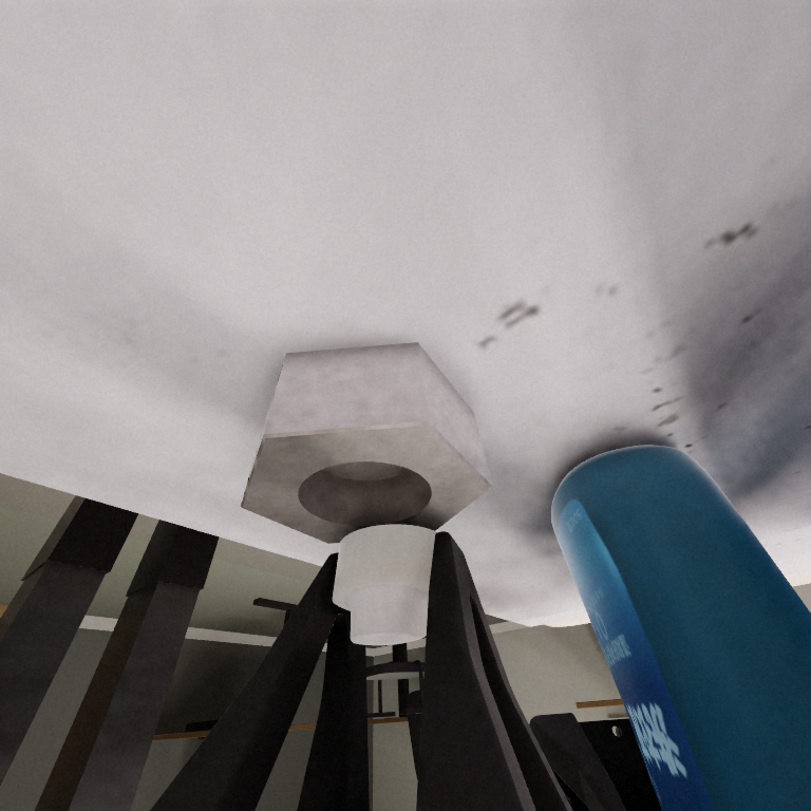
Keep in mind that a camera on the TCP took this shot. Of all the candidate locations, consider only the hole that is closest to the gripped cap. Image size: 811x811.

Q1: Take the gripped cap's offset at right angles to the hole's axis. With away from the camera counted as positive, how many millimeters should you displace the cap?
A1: -21 mm
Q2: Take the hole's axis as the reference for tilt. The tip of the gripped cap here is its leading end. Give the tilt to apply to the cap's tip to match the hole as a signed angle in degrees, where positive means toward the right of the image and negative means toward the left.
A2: -2°
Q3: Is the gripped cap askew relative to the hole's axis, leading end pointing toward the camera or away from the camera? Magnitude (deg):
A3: 0°
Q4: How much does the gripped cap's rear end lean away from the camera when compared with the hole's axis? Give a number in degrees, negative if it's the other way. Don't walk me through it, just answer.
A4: 0
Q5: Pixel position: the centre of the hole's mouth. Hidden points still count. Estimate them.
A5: (366, 498)
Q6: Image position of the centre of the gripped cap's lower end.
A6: (394, 547)
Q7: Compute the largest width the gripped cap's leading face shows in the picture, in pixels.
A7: 109 px
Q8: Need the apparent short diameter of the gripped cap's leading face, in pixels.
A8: 41 px
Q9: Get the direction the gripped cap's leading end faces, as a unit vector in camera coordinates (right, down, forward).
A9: [-0.02, -0.73, 0.68]
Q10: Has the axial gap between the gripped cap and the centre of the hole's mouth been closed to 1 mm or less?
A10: no
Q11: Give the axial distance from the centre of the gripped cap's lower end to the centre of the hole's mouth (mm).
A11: 5 mm
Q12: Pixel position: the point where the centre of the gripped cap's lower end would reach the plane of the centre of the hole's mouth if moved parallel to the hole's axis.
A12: (393, 531)
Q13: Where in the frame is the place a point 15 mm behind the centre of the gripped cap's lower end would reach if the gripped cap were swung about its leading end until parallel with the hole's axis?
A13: (396, 605)
